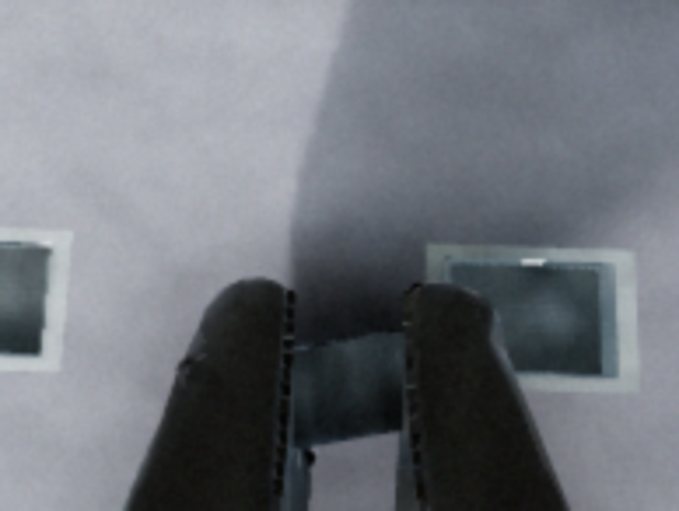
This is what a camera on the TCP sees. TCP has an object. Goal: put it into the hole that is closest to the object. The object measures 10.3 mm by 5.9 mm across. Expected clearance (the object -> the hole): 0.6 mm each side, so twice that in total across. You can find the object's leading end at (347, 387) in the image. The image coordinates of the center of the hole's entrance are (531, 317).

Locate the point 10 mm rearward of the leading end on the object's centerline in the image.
(349, 394)

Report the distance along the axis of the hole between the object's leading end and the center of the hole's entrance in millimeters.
Unclear from nearly end-on: roughly 0 to 3 mm. A side view would settle it.

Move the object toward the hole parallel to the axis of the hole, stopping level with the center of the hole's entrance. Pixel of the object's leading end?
(347, 387)

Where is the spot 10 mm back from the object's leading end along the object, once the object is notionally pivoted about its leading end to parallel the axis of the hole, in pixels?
(348, 395)

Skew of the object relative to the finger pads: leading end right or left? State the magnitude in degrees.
0.1° right

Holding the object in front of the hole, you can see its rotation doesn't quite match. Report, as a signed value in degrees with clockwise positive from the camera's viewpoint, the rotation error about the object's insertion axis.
-11.3 degrees

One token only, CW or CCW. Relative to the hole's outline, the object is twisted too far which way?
CCW

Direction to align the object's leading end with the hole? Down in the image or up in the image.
up

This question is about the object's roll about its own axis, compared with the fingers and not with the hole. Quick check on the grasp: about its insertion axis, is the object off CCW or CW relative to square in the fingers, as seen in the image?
CCW

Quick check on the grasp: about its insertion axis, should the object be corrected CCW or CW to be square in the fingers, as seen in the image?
CW
